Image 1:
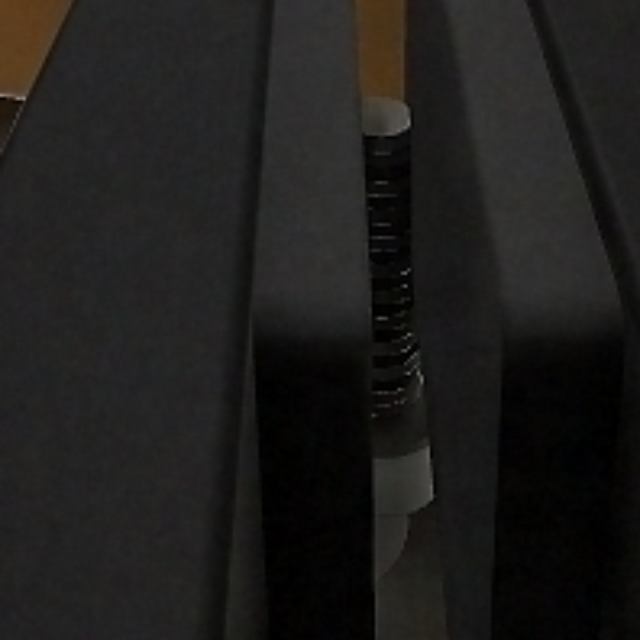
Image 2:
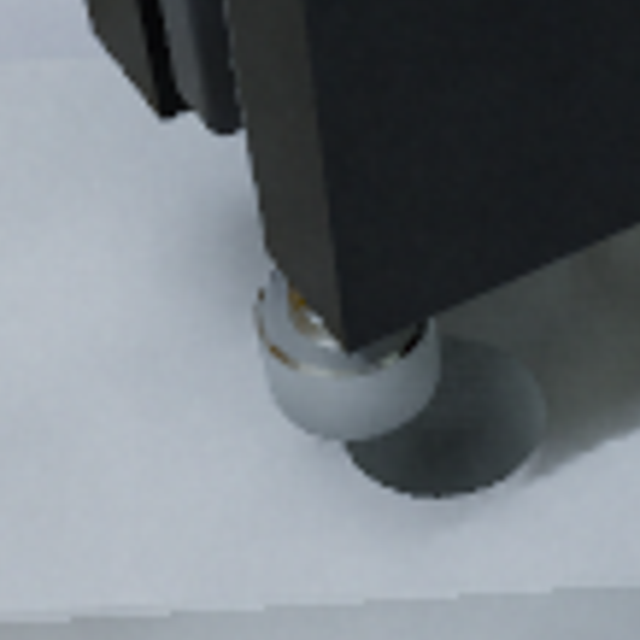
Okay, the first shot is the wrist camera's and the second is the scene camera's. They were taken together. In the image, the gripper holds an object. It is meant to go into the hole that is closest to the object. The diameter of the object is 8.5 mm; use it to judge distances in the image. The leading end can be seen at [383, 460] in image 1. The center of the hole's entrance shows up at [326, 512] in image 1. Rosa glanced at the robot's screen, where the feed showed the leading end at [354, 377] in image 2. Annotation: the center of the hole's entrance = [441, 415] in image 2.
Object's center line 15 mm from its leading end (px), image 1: [381, 272]
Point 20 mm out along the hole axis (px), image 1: [325, 254]
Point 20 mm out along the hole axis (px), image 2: [409, 117]
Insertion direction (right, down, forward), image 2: [0.03, 0.57, 0.82]
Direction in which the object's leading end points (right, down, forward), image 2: [0.03, 0.55, 0.83]
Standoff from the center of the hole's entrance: 1.2 mm
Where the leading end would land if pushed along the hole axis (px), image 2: [356, 392]
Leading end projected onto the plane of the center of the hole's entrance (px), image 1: [382, 474]
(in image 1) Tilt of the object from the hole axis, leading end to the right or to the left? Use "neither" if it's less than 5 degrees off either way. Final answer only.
neither
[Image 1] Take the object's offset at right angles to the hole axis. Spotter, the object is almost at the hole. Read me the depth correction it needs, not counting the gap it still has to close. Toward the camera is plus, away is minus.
+2.9 mm
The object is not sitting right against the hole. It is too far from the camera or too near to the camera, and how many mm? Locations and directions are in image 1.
Too far from the camera, by 2.9 mm.
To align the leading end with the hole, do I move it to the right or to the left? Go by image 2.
Right
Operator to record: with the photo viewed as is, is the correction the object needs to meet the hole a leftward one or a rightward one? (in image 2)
Rightward
